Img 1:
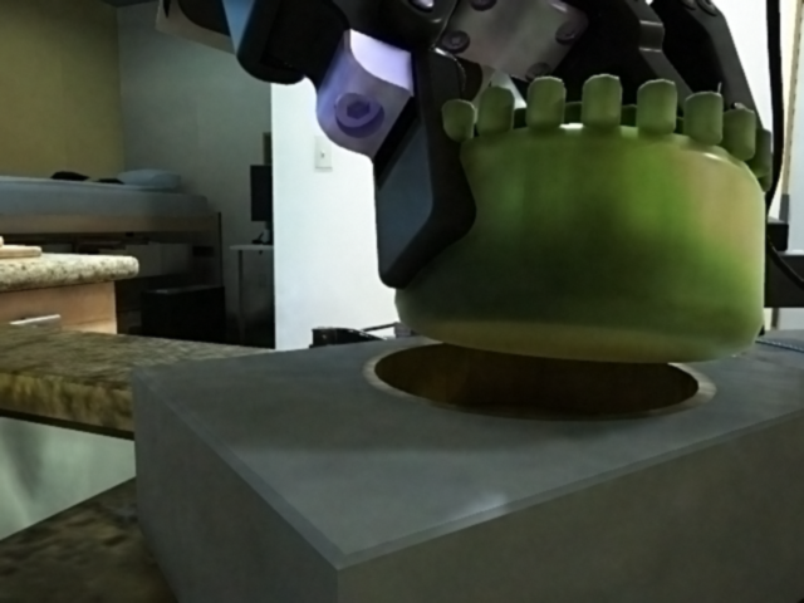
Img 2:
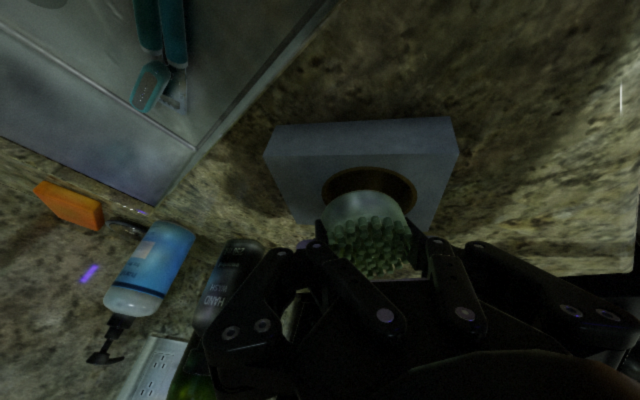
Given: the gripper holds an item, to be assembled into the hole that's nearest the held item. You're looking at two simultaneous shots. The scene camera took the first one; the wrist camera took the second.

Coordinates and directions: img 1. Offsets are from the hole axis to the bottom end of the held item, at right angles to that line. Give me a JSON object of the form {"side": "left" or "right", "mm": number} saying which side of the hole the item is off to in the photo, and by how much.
{"side": "right", "mm": 6.2}
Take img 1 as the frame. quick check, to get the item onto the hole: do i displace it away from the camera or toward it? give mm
away from the camera, 13.8 mm
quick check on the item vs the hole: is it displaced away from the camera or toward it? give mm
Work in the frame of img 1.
toward the camera, 13.8 mm
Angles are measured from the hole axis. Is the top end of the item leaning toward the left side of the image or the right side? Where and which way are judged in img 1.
Right side
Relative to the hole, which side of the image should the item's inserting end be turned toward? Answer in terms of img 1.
Right
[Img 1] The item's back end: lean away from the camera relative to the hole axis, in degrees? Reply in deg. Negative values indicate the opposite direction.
17
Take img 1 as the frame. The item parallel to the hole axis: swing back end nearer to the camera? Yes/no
Yes
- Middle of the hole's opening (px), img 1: [528, 368]
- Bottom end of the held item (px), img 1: [563, 346]
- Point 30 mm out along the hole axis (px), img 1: [533, 218]
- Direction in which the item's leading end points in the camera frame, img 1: [-0.10, 0.98, -0.15]
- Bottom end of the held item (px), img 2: [359, 217]
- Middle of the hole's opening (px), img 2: [367, 199]
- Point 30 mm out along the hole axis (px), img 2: [364, 235]
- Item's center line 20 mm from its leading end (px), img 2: [363, 238]
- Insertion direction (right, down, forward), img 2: [0.17, -0.81, 0.57]
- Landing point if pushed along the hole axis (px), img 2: [359, 209]
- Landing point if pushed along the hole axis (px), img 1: [562, 388]
